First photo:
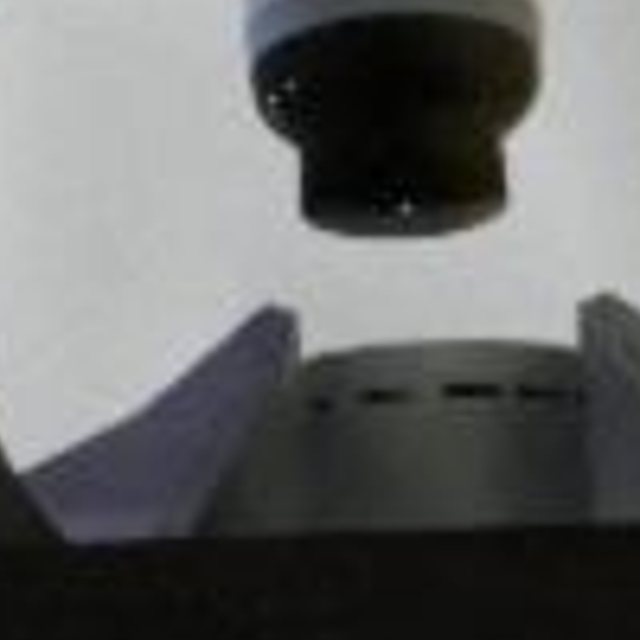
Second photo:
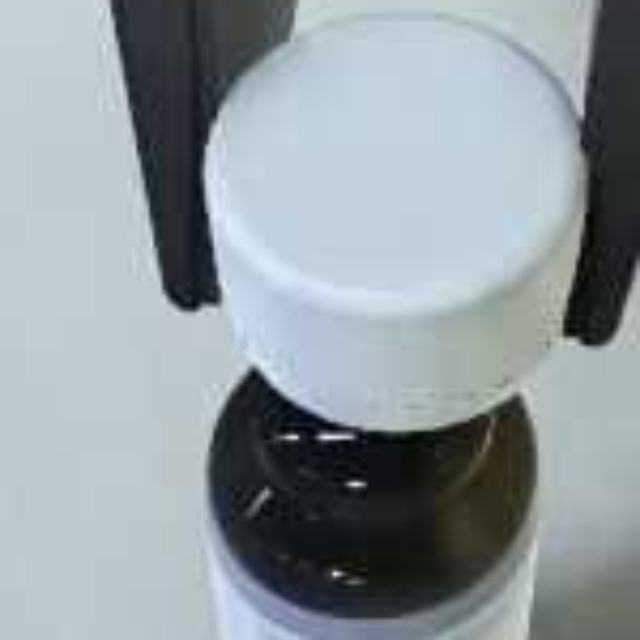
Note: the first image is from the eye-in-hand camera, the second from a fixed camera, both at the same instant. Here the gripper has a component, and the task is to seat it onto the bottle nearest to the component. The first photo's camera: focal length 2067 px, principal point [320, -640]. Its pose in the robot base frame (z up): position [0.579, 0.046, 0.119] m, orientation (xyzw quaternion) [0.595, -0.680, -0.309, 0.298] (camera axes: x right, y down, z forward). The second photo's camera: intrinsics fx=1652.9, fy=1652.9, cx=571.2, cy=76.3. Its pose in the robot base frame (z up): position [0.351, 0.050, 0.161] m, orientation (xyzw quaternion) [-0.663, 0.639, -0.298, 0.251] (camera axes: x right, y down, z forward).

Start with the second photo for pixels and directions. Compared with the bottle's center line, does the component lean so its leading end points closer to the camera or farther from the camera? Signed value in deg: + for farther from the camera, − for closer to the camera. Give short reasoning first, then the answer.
If it were straight, the component would be seen about 39° from end-on
It's seen about 33° from end-on
Its back end leans 39 - 33 = 6° closer to the camera, so its leading end points farther from the camera
Final answer: 6
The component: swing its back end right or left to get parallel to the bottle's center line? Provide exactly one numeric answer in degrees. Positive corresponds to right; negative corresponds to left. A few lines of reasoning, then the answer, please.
Leading end at [404, 279]
10 mm back along its center line: [398, 183]
If it were straight, that would be at [404, 169]
The difference has a component of 6.3 px left
At about 17.64 px/mm, that's 6.3 / 17.64 = 0.4 mm
Its back end leans asin(0.4 / 10) = 2° that way, so its leading end points right
Final answer: 2
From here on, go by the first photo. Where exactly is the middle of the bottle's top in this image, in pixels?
[404, 208]
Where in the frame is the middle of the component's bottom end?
[441, 359]
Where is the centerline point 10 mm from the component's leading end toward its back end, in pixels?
[449, 516]
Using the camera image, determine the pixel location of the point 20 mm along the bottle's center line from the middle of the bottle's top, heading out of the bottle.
[423, 502]
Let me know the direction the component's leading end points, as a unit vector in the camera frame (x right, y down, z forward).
[-0.02, -0.84, 0.54]
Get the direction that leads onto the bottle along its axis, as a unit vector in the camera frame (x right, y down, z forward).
[-0.04, -0.77, 0.63]
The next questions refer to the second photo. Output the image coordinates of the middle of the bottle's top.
[373, 376]
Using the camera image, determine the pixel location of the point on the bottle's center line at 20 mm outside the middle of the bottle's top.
[370, 172]
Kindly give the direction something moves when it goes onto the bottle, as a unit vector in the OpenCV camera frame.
[-0.07, 0.71, 0.70]
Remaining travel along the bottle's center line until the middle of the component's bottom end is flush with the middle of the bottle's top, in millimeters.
10.8 mm
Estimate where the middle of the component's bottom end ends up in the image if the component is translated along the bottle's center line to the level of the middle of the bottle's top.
[403, 382]
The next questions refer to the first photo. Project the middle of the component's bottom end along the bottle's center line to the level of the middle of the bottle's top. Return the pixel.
[431, 207]
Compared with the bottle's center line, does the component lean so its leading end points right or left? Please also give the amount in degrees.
right, 1°
